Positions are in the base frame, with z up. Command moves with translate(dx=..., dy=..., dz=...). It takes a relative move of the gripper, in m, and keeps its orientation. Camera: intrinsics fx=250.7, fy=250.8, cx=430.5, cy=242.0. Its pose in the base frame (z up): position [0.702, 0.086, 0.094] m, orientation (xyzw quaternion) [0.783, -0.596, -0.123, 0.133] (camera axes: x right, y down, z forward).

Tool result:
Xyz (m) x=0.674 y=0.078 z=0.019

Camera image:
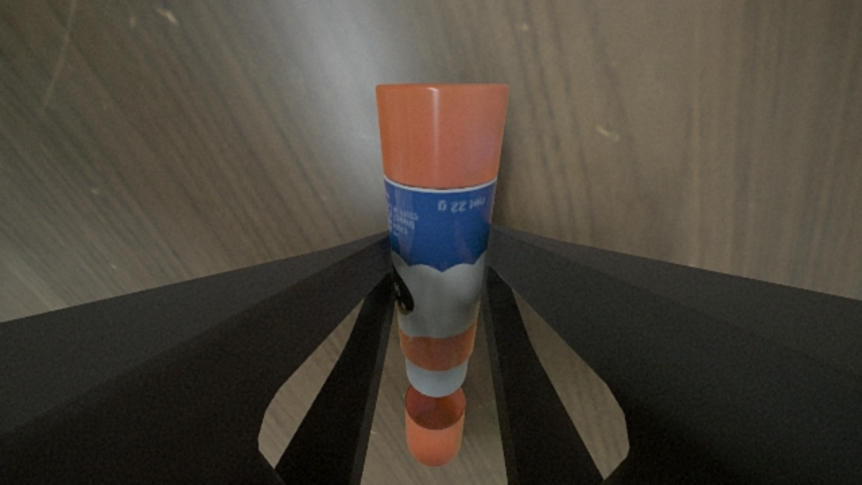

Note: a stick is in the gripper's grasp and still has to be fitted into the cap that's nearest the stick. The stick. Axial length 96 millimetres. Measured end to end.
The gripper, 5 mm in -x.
translate(dx=-0.005, dy=0.000, dz=0.000)

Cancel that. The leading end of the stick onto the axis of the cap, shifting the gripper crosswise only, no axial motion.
translate(dx=0.000, dy=0.000, dz=-0.003)
